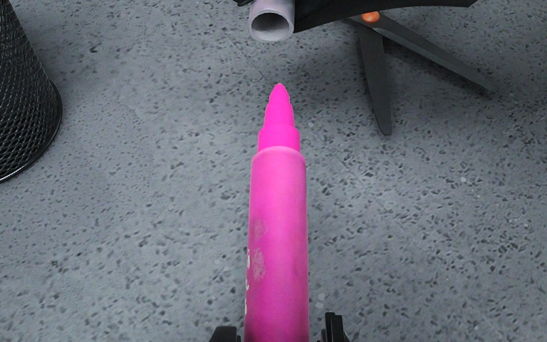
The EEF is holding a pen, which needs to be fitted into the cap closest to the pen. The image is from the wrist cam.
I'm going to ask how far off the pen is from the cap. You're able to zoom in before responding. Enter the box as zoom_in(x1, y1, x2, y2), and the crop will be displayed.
zoom_in(200, 0, 420, 220)
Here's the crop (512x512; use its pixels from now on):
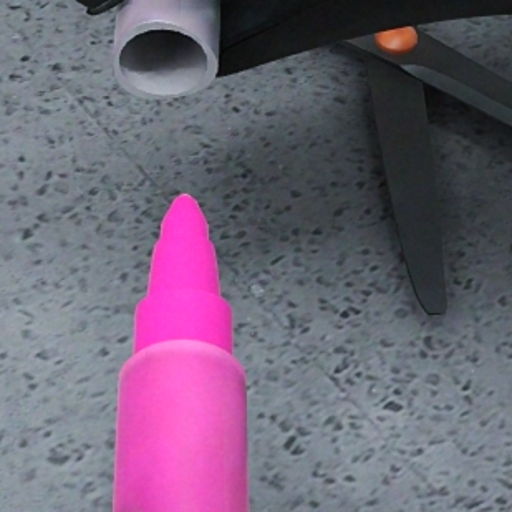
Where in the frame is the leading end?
(184, 197)
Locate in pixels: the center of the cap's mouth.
(163, 63)
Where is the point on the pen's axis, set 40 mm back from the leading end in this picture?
(181, 490)
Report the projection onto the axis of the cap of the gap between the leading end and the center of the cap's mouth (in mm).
28.3 mm
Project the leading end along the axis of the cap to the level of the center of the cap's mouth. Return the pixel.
(191, 36)
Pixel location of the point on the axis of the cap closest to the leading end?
(154, 221)
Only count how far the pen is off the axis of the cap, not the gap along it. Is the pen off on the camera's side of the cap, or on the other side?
the camera's side
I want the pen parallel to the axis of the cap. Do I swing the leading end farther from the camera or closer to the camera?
farther
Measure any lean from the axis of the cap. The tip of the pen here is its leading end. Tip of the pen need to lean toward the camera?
No
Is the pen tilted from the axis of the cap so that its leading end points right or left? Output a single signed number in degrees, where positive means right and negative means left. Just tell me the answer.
-1
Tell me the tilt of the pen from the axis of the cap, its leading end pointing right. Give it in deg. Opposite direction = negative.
-1
